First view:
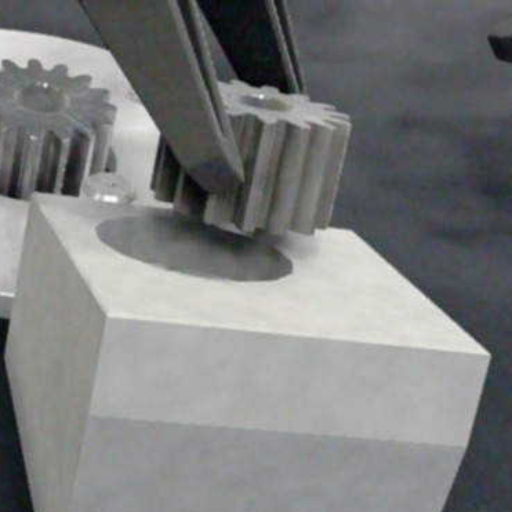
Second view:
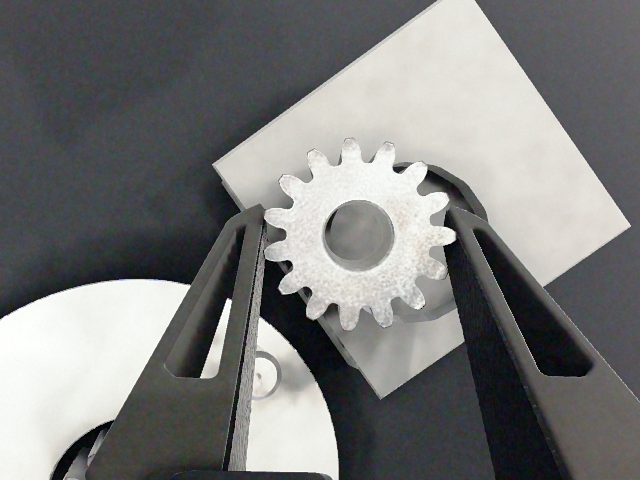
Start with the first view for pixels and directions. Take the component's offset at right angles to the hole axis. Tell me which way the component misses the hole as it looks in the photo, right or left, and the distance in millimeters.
Right, 8.0 millimeters
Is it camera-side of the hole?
No.
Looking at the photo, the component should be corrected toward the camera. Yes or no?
Yes
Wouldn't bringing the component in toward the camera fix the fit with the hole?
Yes
